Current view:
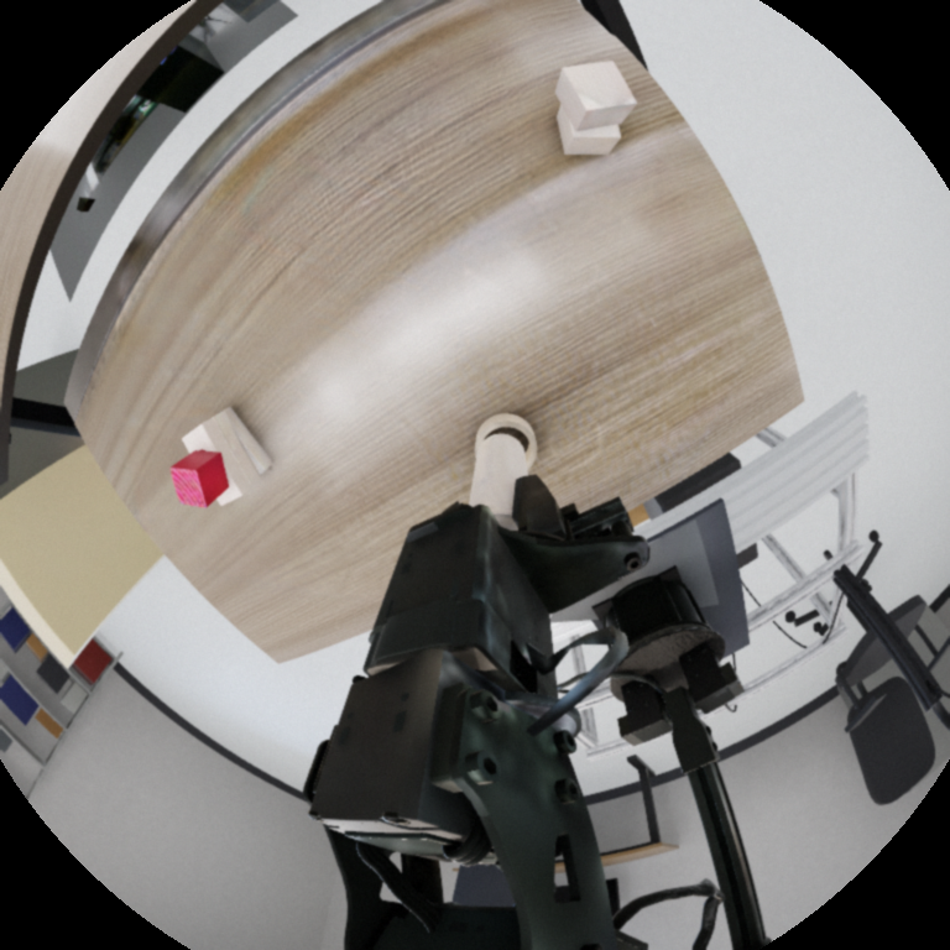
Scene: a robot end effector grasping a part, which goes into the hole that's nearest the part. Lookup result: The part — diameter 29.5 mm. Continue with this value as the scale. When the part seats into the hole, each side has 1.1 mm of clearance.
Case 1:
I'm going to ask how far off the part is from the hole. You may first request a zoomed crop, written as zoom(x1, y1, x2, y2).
zoom(410, 360, 610, 560)
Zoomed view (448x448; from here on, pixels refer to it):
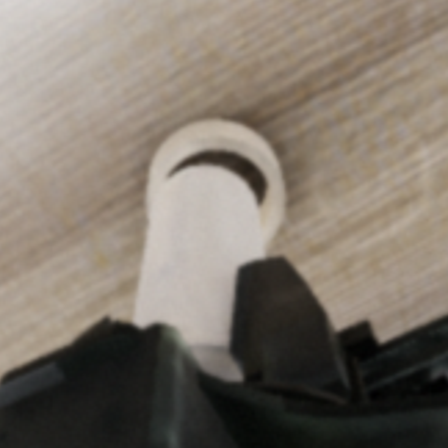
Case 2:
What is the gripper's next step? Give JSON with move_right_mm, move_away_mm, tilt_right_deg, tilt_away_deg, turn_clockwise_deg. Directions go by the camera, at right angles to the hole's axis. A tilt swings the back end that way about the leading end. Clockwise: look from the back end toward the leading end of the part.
{"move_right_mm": 3.3, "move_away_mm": 2.5, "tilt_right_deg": 1, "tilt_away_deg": 1, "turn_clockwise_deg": 0}
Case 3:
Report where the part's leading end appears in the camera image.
(204, 215)
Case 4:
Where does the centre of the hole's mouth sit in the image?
(216, 202)
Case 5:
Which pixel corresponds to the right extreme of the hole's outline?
(272, 200)
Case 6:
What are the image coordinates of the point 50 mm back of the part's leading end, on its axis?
(203, 301)
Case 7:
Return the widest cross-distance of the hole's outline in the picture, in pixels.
111 px
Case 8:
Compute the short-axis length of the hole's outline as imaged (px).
102 px
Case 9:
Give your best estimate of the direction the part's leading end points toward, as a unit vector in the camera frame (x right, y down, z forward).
[0.07, -0.43, 0.90]
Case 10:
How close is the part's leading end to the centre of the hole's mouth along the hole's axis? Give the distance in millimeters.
14.6 mm
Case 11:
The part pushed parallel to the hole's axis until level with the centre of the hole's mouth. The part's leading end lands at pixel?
(204, 195)
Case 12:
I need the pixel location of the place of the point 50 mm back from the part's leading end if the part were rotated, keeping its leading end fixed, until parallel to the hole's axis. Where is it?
(207, 304)
